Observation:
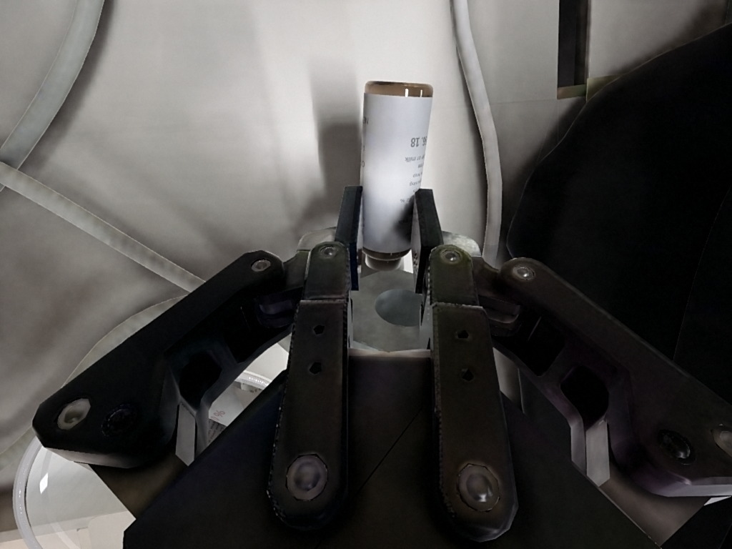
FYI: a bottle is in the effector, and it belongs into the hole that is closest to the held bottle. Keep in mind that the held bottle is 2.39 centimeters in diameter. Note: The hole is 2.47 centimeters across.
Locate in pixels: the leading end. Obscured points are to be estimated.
(383, 262)
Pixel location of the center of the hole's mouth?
(402, 306)
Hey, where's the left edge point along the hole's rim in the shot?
(374, 302)
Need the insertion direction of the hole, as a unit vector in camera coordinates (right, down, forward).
[-0.06, 0.82, 0.57]
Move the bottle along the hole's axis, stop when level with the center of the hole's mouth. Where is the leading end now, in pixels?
(381, 283)
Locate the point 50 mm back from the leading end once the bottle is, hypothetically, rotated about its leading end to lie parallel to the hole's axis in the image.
(395, 146)
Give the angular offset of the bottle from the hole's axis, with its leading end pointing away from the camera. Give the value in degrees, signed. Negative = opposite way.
-4
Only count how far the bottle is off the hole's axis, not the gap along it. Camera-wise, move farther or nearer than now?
Nearer
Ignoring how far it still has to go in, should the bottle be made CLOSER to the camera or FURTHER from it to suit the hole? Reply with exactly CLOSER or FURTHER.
CLOSER
